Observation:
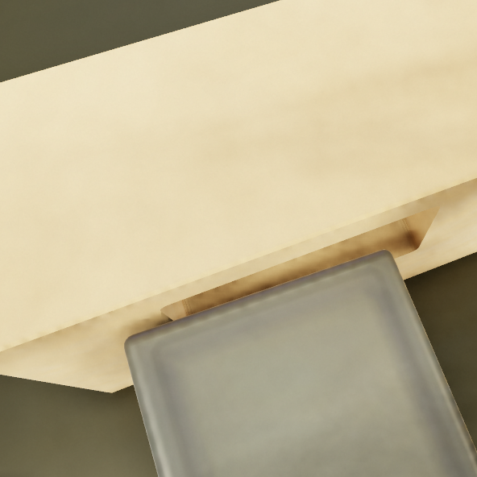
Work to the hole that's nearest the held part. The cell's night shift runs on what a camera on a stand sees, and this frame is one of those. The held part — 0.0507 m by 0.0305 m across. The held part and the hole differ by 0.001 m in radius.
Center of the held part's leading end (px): (259, 306)
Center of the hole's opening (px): (307, 274)
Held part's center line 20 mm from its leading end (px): (293, 405)
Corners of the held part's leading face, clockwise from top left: (120, 336), (390, 244), (358, 285), (139, 363)
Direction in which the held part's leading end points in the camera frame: [-0.37, -0.87, 0.32]
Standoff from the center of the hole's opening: 2 mm
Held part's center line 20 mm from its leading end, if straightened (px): (293, 405)
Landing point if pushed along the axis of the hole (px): (256, 298)
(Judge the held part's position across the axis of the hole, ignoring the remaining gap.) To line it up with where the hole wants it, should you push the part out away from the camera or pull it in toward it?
Pull in
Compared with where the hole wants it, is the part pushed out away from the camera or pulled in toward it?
Pushed out
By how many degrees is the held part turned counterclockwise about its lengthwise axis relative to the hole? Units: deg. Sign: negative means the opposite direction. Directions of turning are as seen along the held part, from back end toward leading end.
-9
